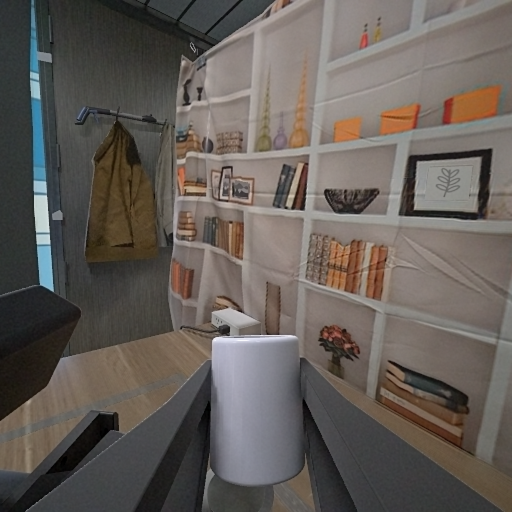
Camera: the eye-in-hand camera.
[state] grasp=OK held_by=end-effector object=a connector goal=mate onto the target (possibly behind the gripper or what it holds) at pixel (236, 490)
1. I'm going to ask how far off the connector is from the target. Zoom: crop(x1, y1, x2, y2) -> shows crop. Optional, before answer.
crop(130, 272, 370, 512)
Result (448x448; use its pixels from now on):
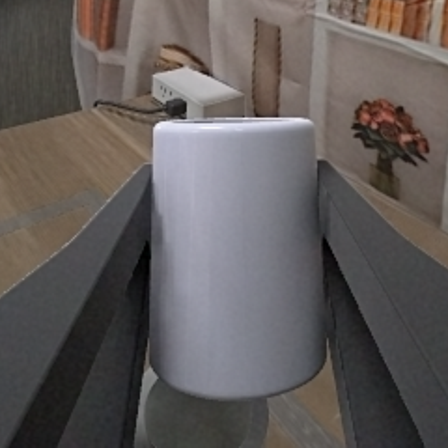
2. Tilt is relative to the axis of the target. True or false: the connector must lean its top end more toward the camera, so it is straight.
True
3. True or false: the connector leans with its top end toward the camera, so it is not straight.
False
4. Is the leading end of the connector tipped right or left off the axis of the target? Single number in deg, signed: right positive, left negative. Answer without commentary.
3
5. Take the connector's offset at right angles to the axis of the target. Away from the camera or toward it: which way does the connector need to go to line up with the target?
toward
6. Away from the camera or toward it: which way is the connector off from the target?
away
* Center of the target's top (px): (198, 407)
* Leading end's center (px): (238, 354)
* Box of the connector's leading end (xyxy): [148, 318, 327, 404]
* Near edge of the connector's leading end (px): (236, 404)
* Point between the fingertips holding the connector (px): (235, 184)
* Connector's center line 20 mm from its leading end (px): (236, 237)
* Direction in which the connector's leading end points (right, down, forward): [0.02, 0.97, -0.25]
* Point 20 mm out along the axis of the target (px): (202, 310)
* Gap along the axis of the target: 8.5 mm
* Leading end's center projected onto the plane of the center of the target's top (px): (236, 393)
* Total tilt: 23°
